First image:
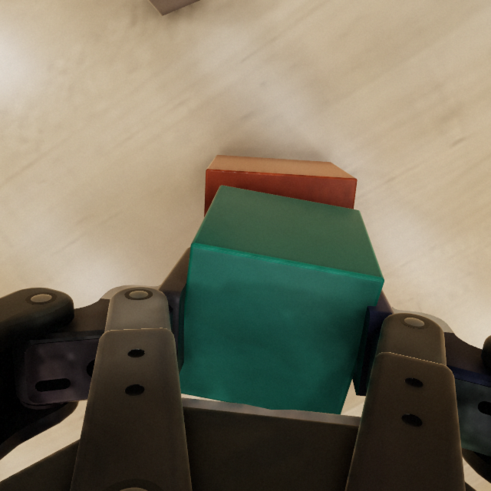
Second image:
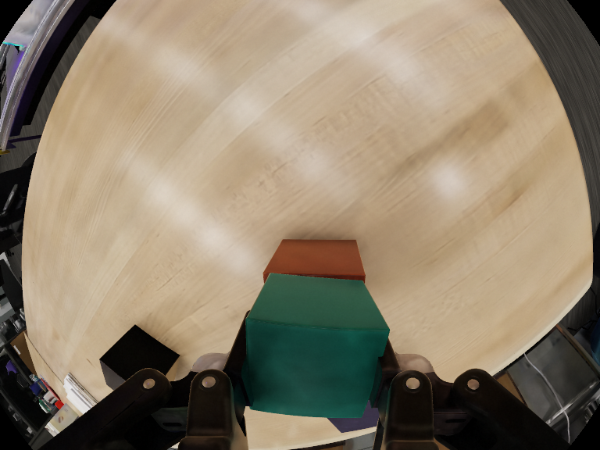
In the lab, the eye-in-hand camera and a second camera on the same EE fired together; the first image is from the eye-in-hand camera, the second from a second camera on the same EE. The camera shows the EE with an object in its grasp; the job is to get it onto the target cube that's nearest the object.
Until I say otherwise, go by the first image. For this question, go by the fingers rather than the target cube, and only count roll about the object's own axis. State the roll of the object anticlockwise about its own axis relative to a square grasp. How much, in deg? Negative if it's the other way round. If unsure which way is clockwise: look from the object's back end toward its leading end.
-5.7
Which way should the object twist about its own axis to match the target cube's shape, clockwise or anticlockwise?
Anticlockwise
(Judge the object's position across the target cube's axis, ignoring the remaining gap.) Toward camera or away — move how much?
2.7 mm toward the camera.
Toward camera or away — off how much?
2.7 mm away from the camera.
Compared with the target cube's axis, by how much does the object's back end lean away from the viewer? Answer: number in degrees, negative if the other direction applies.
7.5
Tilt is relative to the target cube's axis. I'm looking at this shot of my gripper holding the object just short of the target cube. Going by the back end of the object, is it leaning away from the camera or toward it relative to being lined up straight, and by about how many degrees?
Away from the camera, 7.5°
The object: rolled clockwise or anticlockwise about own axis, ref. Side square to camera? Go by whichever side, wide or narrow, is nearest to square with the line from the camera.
Clockwise
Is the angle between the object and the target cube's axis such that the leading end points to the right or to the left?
Right
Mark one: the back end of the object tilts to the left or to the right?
left
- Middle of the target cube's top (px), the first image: (275, 247)
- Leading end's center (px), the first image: (277, 259)
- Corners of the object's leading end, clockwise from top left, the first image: (219, 184), (361, 209), (327, 326), (203, 304)
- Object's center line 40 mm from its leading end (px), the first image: (272, 330)
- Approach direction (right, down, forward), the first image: [0.01, -0.28, 0.96]
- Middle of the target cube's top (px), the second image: (313, 316)
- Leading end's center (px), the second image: (312, 318)
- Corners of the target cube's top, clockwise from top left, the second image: (261, 272), (366, 274), (357, 349), (271, 346)
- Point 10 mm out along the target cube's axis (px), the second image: (312, 328)
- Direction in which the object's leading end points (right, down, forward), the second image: [0.06, -0.13, 0.99]
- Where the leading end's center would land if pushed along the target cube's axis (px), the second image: (313, 312)
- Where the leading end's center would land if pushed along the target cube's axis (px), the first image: (276, 255)
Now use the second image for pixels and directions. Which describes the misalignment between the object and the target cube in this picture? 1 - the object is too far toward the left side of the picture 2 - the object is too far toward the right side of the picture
1
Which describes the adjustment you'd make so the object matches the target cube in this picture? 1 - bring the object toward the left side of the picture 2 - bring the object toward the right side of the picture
2
